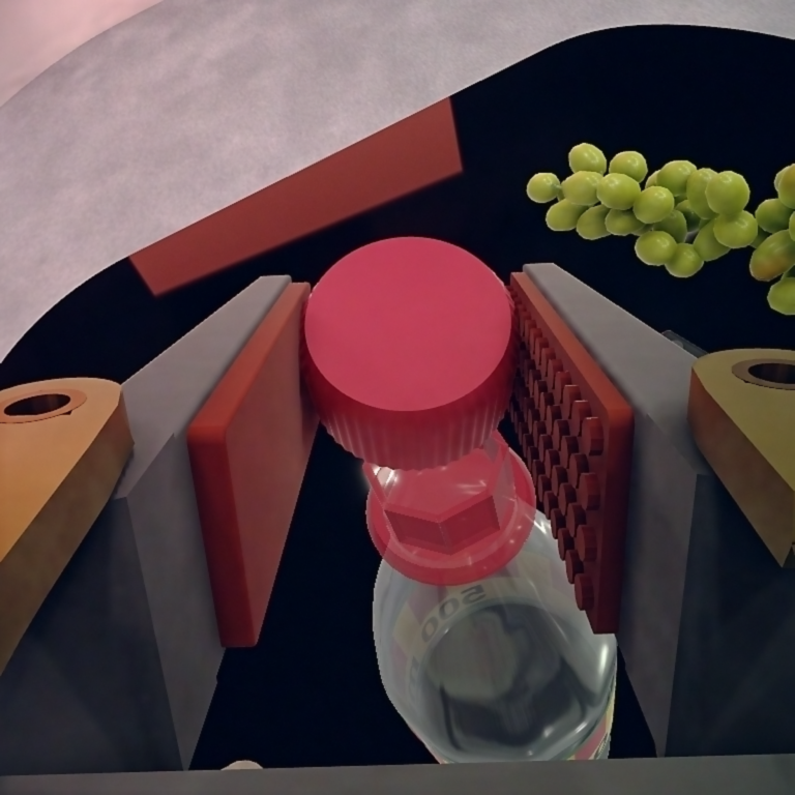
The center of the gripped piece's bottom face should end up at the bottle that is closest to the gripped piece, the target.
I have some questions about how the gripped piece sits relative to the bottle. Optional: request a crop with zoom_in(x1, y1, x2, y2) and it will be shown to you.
zoom_in(260, 240, 610, 590)
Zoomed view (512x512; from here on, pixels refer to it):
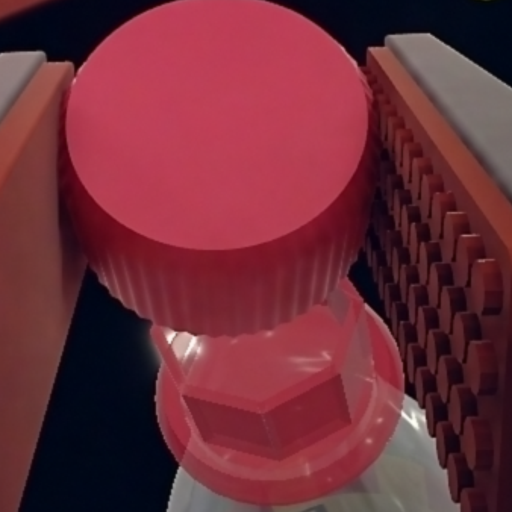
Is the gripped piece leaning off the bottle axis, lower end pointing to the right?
No
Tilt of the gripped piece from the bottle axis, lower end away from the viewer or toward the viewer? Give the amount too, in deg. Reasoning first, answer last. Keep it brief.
Lower end at (221, 199)
10 mm back along its center line: (218, 149)
If it were straight, that would be at (200, 135)
The difference has a component of 16.2 px toward the viewer
At about 7.66 px/mm, that's 16.2 / 7.66 = 2.1 mm
Its top leans asin(2.1 / 10) = 12° that way, so its lower end points away from the viewer
Answer: Away, 12 degrees
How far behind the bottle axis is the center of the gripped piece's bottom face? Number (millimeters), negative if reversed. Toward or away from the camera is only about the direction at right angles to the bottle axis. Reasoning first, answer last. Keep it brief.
Lower end at (221, 199), bottle at (254, 316)
Gap along the axis ≈ 19.0 mm
Pushed straight on, it lands at (253, 299)
Its miss has a component of 16.3 px away from the viewer
Scale that way ≈ 7.14 px/mm
Offset = 16.3 / 7.14 = 2.3 mm
Answer: 2.3
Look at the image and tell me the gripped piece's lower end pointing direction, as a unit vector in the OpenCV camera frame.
[0.05, 0.45, 0.89]
